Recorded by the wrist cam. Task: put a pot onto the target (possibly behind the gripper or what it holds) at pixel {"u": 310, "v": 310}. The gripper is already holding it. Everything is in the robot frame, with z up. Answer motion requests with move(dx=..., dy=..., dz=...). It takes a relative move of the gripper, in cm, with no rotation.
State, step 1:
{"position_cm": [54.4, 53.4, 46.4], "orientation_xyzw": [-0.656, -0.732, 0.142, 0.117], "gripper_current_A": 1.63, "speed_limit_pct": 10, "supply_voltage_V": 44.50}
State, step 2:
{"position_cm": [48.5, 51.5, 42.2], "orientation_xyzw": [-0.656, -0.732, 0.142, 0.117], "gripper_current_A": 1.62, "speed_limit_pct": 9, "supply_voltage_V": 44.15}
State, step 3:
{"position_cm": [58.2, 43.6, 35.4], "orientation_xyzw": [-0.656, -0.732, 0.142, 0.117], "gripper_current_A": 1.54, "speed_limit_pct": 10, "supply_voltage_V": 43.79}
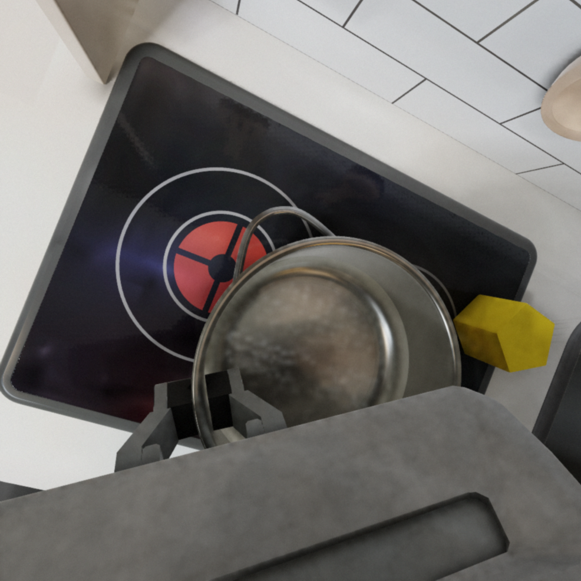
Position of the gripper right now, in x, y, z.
[58.2, 43.6, 35.4]
